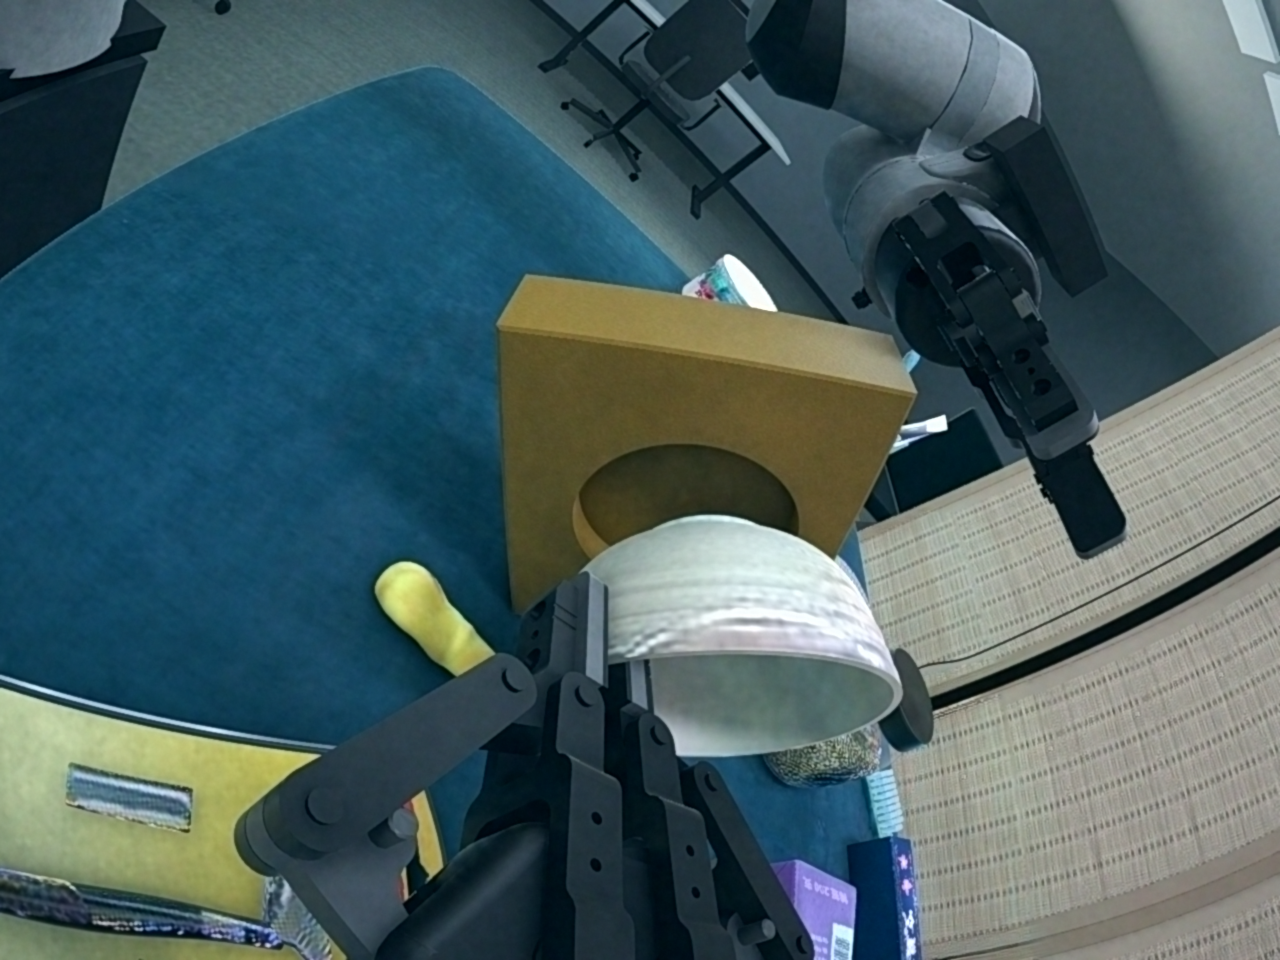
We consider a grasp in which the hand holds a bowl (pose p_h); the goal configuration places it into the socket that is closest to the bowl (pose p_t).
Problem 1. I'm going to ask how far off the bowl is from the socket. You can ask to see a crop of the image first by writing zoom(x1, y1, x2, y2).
zoom(430, 450, 920, 940)
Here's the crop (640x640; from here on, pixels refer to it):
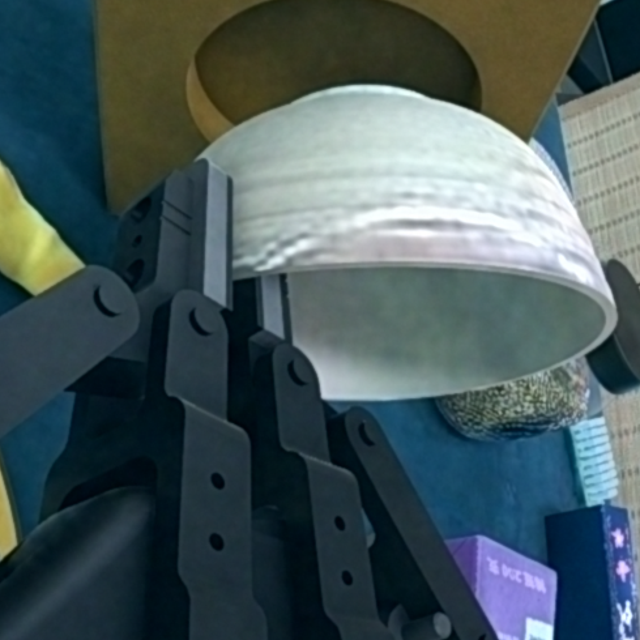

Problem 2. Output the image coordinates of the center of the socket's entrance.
(333, 106)

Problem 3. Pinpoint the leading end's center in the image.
(361, 136)

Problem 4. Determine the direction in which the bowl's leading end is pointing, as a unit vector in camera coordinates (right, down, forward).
[0.04, -0.79, 0.61]

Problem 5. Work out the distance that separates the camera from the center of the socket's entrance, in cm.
22.9 cm

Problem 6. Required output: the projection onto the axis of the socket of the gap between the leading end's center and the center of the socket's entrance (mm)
12.2

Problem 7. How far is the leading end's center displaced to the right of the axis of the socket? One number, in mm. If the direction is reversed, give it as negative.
8.2

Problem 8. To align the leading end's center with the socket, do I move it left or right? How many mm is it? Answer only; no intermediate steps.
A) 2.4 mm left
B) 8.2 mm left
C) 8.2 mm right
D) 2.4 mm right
B

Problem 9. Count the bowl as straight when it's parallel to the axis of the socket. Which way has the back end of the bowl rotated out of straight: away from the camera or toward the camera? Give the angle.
Away from the camera, 9°

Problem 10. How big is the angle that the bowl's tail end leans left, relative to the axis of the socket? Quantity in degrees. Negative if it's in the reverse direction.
-3
